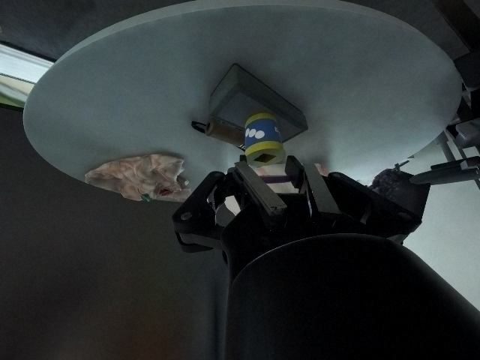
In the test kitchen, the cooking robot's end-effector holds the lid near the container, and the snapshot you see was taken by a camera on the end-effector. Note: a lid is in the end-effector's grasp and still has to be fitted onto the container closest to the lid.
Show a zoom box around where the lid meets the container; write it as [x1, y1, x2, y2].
[220, 110, 320, 210]
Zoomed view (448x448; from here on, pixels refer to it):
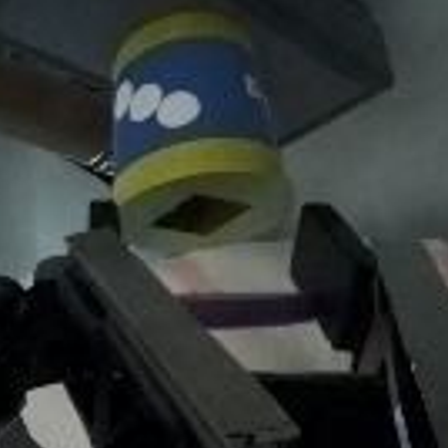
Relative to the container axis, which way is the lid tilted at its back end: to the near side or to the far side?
Far side
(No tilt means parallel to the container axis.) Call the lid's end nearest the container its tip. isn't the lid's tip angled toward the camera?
yes
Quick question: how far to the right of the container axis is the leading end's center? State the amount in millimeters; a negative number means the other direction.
0
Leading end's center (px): [211, 296]
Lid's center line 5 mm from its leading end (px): [212, 316]
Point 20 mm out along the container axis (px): [209, 290]
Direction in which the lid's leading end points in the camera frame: [-0.04, -1.00, -0.05]
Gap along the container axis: 22 mm
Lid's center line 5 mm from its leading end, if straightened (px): [214, 315]
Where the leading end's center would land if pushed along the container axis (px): [201, 214]
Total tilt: 20 deg
